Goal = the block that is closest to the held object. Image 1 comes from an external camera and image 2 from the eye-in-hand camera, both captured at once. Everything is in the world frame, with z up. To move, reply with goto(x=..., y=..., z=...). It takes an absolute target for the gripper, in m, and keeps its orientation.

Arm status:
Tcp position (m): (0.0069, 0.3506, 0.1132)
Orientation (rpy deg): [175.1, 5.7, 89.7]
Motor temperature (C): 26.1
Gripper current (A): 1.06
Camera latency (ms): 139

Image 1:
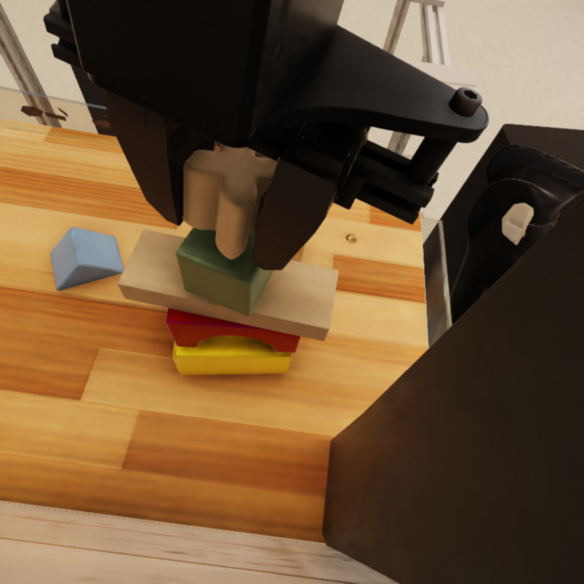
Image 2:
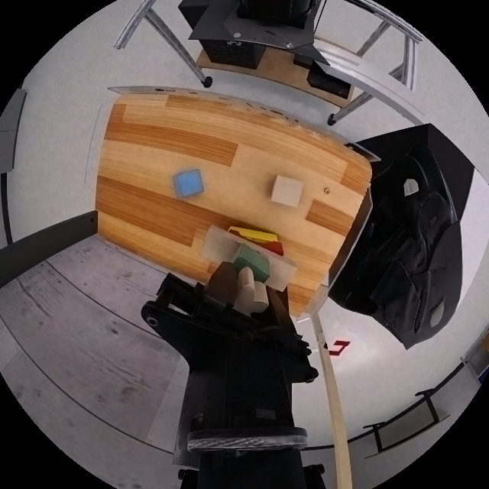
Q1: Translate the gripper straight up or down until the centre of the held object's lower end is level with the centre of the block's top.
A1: goto(x=0.0069, y=0.3506, z=0.1046)
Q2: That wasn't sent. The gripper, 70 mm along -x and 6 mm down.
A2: goto(x=-0.0631, y=0.3506, z=0.1072)
